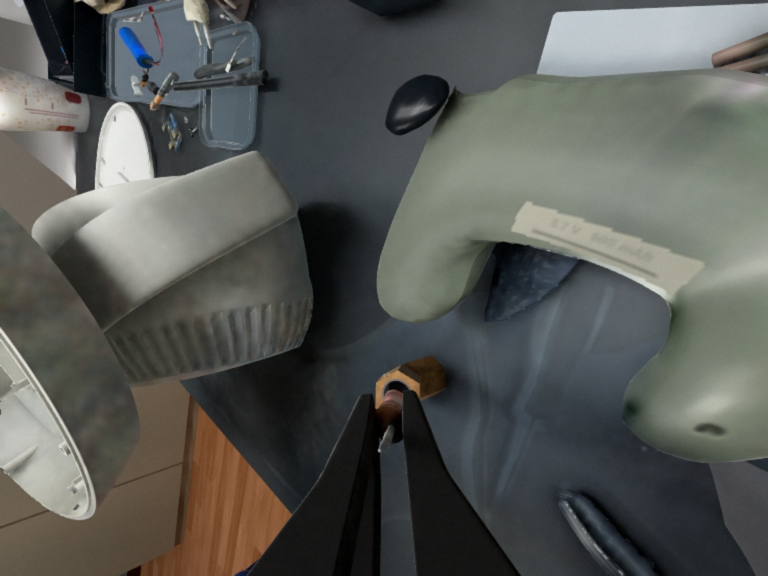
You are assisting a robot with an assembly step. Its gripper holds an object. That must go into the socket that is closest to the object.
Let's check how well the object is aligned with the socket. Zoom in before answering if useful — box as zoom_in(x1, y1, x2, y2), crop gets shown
zoom_in(330, 360, 430, 460)
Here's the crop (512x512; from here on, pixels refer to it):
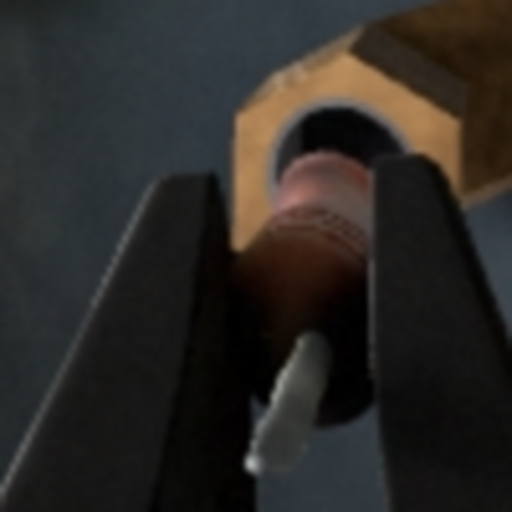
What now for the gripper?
Tilt the object's rear end 2.7 degrees left and 4.7 degrees down in the image, pivoting on its leading end. Then guide it straight in.
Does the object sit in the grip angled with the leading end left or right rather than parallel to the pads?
left
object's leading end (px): x=334, y=217
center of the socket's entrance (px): x=346, y=183
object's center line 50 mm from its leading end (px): x=325, y=265
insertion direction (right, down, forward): [0.08, 0.09, 0.99]
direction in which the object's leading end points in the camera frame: [0.04, 0.18, 0.98]
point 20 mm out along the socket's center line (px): x=333, y=214
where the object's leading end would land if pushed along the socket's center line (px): x=347, y=186
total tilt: 5.5 degrees
